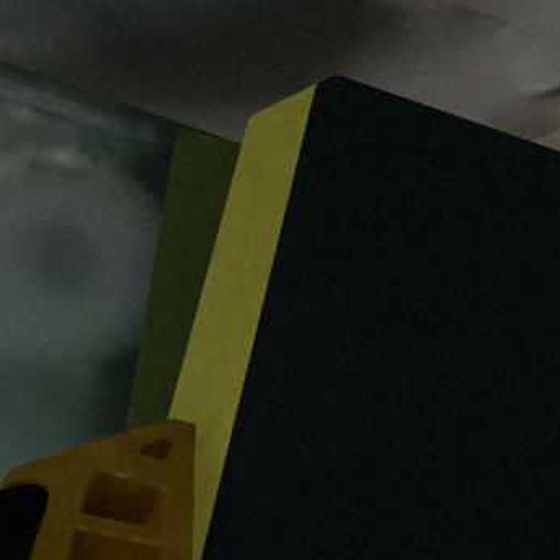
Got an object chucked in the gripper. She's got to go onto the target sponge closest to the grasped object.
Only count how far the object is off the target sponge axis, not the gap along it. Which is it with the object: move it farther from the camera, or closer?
Move it farther from the camera, 5 mm.

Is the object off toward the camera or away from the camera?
toward the camera

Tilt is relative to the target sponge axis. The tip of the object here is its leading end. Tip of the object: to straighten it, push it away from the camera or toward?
Toward

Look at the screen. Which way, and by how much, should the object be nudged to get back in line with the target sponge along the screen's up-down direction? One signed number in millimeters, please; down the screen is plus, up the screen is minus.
-10 mm

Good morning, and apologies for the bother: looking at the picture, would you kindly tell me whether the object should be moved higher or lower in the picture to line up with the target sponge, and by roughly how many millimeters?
Higher, by 10 mm
